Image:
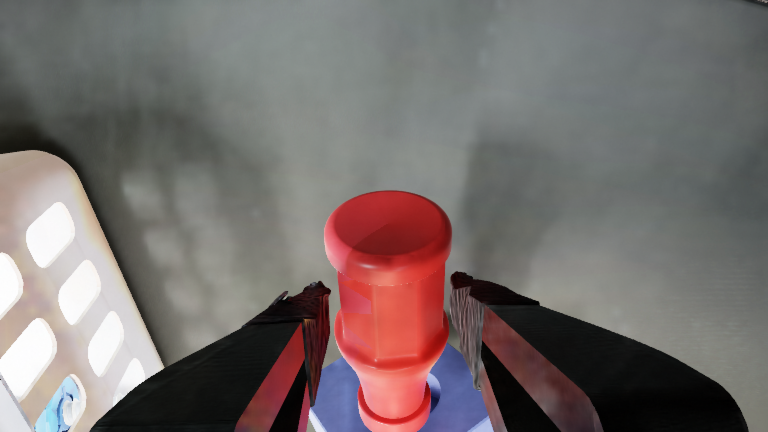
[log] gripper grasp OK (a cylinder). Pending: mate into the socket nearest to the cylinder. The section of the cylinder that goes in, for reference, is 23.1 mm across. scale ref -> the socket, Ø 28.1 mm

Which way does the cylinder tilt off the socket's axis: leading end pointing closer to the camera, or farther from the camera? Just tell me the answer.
farther
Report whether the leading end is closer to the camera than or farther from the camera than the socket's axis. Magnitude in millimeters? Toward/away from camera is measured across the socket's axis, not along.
closer, 18.3 mm
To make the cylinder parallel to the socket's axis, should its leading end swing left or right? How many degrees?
right, 12 degrees
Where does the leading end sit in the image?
[394, 408]
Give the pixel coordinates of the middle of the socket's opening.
[403, 397]
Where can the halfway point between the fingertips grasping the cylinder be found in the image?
[390, 289]
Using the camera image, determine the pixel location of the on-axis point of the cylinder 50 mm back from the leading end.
[390, 296]
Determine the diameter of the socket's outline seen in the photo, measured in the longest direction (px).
77 px
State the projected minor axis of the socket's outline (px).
54 px
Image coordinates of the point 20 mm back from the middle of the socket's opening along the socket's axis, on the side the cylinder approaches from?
[387, 355]
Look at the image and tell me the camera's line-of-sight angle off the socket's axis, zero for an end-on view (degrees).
47 degrees
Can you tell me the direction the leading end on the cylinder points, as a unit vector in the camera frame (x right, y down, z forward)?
[0.03, 0.81, 0.59]
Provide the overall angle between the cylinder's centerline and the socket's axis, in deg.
18 degrees
